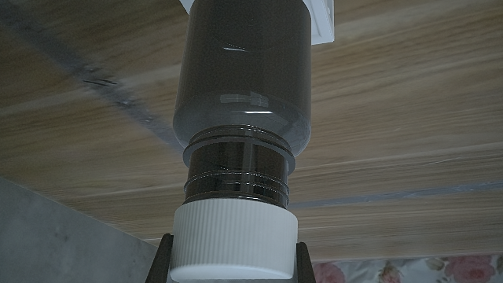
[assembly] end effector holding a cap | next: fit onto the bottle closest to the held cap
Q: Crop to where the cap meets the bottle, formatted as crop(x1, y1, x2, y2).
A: crop(150, 73, 360, 283)
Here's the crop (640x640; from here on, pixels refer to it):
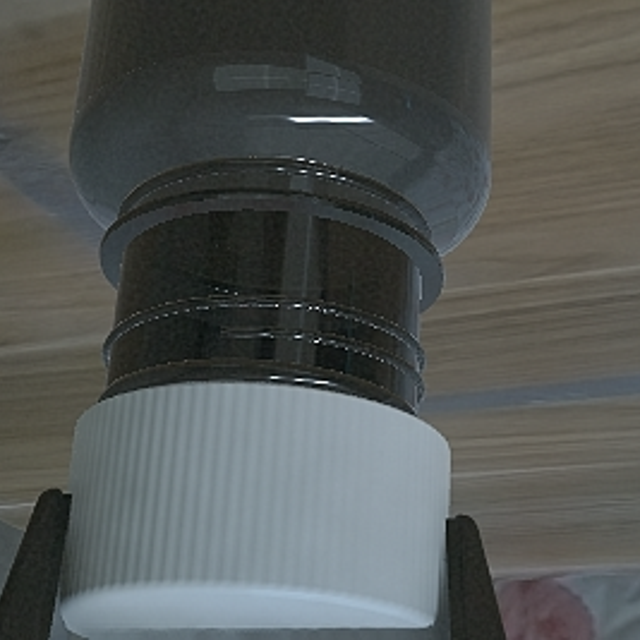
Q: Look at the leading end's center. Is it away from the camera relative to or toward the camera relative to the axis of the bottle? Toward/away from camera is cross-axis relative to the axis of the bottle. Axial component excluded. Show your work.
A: Leading end at [262, 445], bottle at [258, 434]
Gap along the axis ≈ 1.8 mm
Pushed straight on, it lands at [264, 428]
Its miss has a component of 6.5 px toward the camera
Scale that way ≈ 3.11 px/mm
Offset = 6.5 / 3.11 = 2.1 mm
Answer: toward
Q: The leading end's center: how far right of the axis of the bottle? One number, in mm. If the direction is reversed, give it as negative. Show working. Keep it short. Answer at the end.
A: Leading end at [262, 445], bottle at [258, 434]
Gap along the axis ≈ 1.8 mm
Pushed straight on, it lands at [264, 428]
Its miss has a component of 4.8 px right
Scale that way ≈ 9.9 px/mm
Offset = 4.8 / 9.9 = 0.5 mm
Answer: 0.5
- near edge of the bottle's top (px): [262, 377]
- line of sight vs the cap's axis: 73 degrees
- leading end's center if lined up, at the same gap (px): [257, 451]
